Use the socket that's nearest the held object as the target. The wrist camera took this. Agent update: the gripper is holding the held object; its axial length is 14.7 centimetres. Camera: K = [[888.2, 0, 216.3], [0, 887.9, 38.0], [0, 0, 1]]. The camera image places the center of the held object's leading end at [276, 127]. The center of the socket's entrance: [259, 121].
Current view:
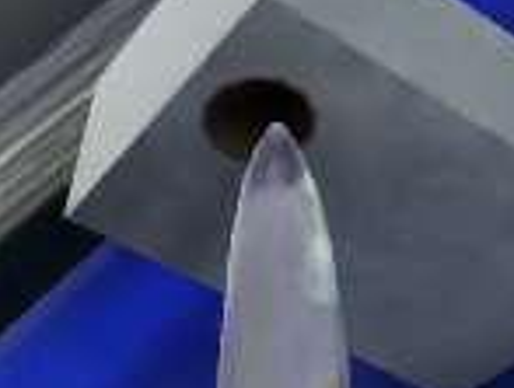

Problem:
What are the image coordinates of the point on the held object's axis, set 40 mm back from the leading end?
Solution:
[282, 334]

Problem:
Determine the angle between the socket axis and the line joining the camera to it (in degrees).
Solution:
41 deg

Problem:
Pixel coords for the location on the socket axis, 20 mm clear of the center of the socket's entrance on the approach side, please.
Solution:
[257, 215]

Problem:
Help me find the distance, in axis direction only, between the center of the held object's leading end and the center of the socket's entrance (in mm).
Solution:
3 mm

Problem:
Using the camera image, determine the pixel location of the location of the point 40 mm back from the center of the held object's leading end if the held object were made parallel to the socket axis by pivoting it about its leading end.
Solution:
[279, 353]

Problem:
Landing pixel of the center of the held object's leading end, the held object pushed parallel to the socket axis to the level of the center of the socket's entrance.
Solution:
[276, 113]

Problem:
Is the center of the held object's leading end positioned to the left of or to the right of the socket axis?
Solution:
right

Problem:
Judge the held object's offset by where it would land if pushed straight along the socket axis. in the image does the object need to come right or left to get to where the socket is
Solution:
left

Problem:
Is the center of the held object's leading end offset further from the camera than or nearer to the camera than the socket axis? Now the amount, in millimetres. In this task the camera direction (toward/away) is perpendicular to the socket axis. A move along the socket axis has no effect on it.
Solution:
nearer, 2 mm

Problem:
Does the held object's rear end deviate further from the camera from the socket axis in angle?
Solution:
no

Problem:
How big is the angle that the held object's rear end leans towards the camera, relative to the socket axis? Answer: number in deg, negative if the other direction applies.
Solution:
+5
